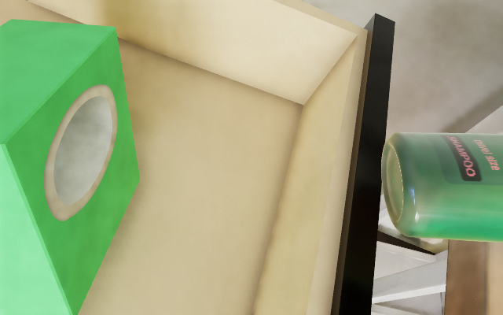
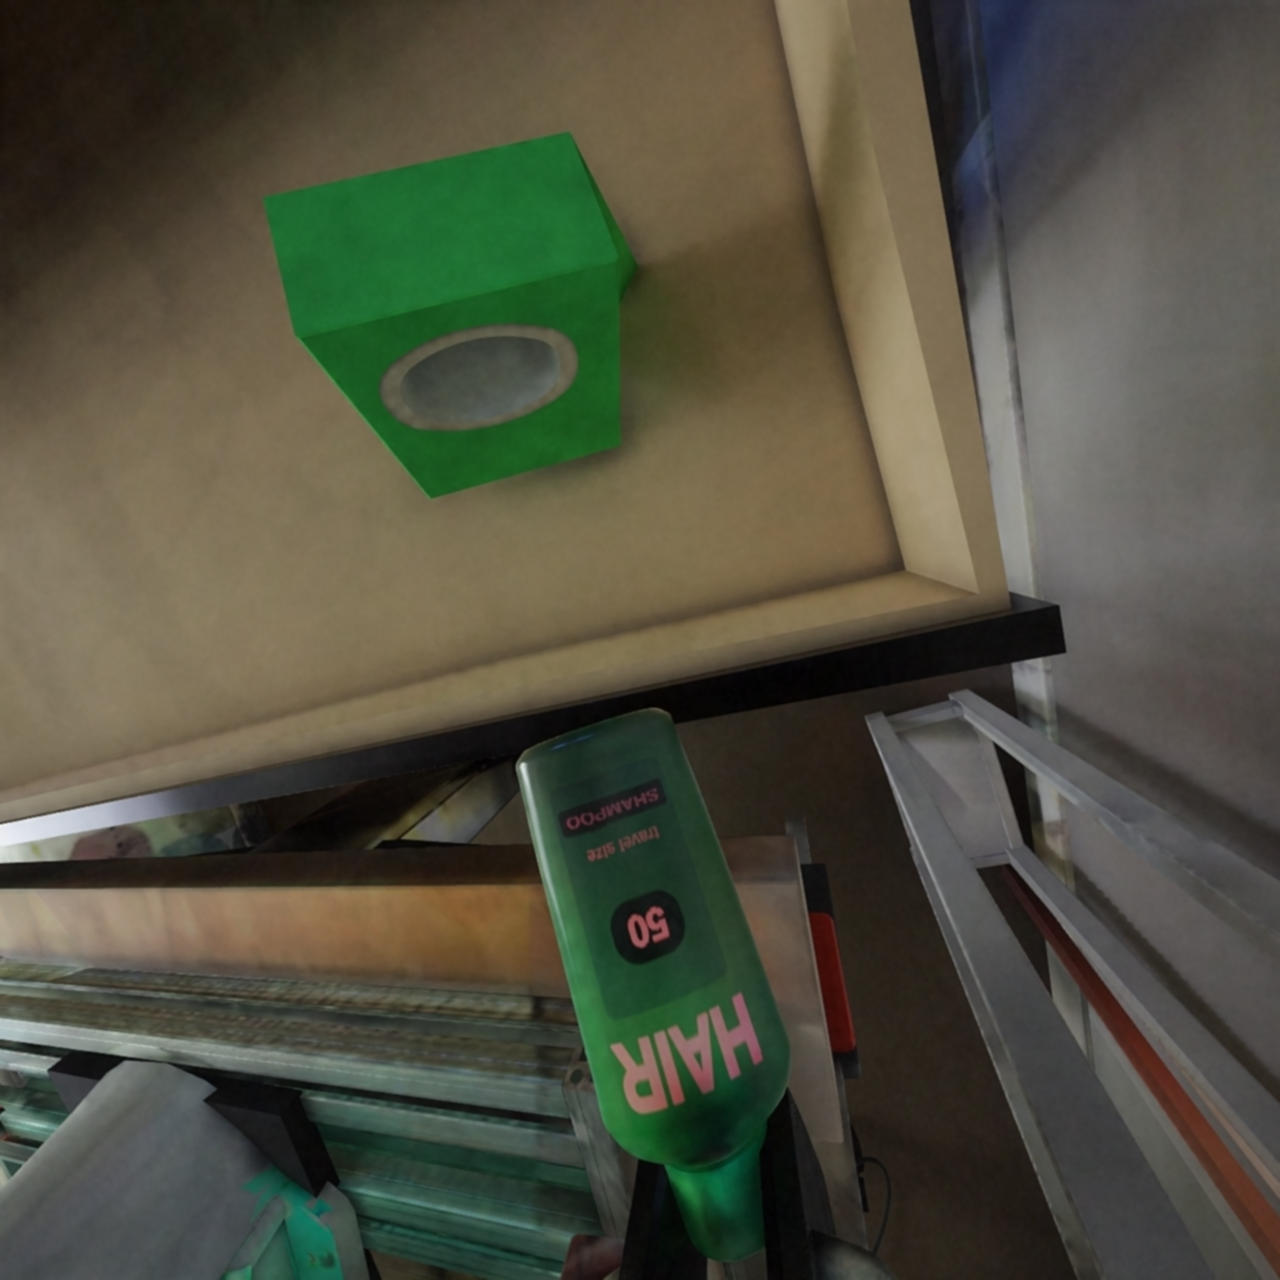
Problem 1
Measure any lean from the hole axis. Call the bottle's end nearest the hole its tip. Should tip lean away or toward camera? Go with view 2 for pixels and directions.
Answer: toward
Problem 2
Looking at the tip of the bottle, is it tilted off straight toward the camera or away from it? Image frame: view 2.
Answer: Away
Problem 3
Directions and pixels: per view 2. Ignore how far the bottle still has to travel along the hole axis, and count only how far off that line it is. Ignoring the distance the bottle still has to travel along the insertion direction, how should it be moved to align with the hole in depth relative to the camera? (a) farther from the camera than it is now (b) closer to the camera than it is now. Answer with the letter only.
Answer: b
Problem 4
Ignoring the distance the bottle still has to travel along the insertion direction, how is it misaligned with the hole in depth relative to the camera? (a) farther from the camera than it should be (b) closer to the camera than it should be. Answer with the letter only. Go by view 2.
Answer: a
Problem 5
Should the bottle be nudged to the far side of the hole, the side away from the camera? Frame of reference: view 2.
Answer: No
